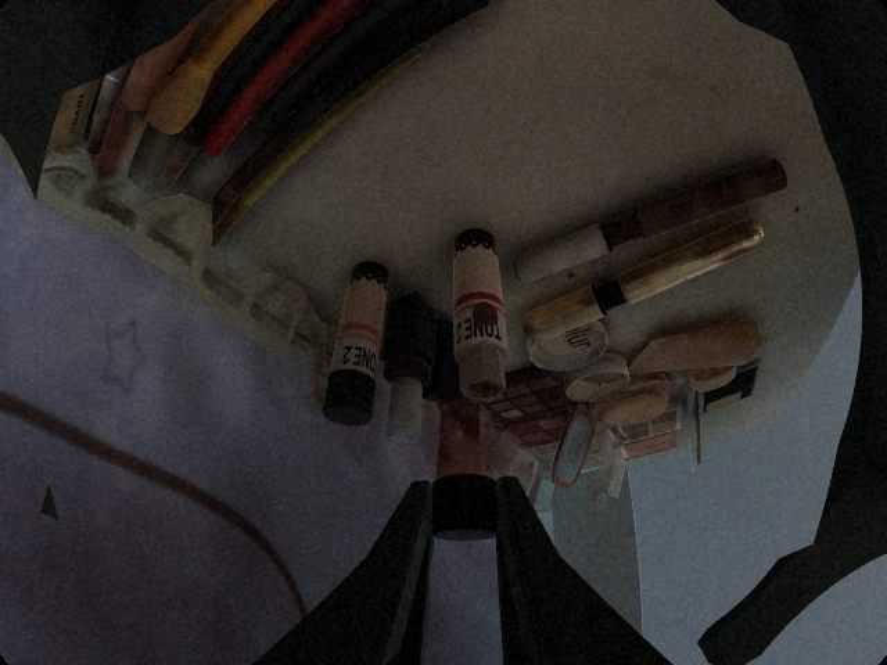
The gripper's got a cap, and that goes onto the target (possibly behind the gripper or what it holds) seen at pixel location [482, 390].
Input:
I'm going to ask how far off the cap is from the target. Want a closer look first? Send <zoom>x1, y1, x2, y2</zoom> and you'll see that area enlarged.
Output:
<zoom>370, 340, 610, 580</zoom>
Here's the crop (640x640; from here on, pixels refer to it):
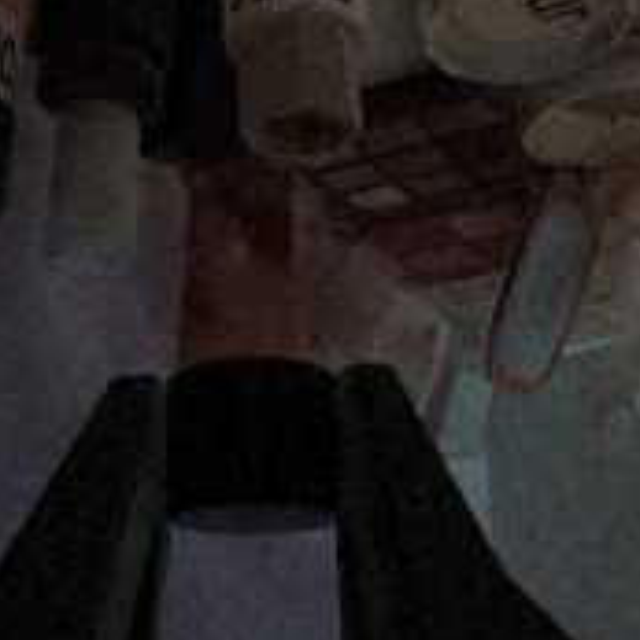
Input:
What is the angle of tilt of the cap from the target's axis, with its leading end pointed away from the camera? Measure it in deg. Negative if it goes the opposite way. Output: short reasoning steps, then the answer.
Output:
If it were straight, the cap would be seen about 77° from end-on
It's seen about 72° from end-on
Its rear end leans 77 - 72 = 5° nearer to the camera, so its leading end points further from the camera
Final answer: 5
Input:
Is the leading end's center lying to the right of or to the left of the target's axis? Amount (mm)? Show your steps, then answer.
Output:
Leading end at [252, 383], target at [301, 134]
Gap along the axis ≈ 31.2 mm
Pushed straight on, it lands at [250, 137]
Its miss has a component of 51.1 px to the left
Scale that way ≈ 8.09 px/mm
Offset = 51.1 / 8.09 = 6.3 mm
Final answer: Left, 6.3 mm
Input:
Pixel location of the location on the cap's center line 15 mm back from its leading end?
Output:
[253, 512]
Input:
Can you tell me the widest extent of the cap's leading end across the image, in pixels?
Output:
177 px
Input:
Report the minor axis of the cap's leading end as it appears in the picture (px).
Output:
54 px
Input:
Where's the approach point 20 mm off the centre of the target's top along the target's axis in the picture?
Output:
[306, 287]
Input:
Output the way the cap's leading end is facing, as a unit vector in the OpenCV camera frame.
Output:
[0.01, -0.75, 0.66]
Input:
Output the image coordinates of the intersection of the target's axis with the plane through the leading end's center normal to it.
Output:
[309, 381]
